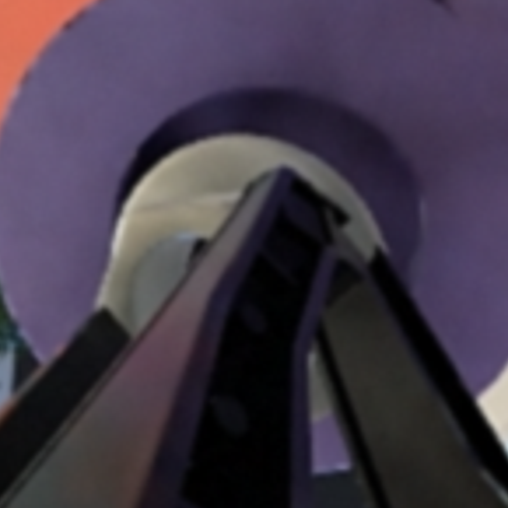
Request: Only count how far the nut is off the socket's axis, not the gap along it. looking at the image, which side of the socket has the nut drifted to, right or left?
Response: left
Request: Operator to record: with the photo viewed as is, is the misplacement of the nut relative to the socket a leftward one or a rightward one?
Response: Leftward
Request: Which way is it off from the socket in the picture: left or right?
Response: Left
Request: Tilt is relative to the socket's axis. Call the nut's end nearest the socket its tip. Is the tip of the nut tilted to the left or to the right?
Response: The tip is tilted to the right.
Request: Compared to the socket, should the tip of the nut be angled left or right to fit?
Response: Left.
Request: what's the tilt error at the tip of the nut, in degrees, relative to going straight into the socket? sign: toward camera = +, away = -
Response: -6°
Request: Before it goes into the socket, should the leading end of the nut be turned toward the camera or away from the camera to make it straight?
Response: toward
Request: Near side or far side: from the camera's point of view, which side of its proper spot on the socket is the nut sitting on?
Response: Far side
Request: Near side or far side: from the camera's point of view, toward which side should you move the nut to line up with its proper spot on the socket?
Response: Near side
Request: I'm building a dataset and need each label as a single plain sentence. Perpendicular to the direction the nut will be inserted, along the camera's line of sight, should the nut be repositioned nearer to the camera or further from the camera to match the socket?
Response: It should be repositioned nearer to the camera.
